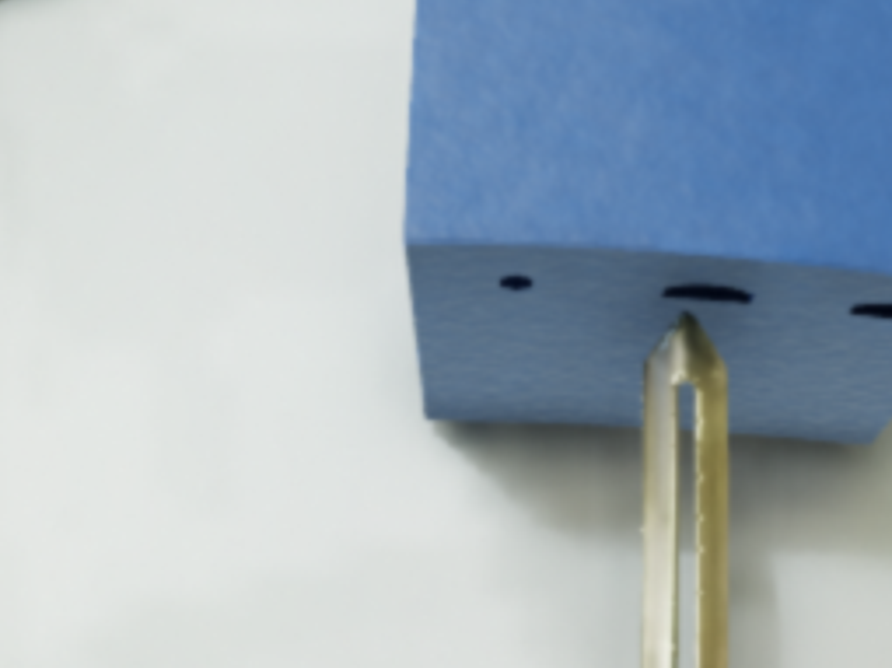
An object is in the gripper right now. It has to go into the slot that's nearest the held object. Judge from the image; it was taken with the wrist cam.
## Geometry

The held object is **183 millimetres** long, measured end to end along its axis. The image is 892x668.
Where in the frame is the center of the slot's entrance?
(709,292)
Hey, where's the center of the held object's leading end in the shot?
(686,312)
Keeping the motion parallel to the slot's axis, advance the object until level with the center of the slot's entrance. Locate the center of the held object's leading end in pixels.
(686,298)
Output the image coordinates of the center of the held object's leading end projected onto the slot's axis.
(709,306)
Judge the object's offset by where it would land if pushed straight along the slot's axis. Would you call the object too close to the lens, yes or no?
No
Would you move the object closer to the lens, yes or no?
Yes
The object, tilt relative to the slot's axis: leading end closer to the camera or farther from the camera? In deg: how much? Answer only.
1° closer
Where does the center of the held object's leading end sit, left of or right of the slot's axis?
left
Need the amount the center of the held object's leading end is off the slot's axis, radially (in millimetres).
3
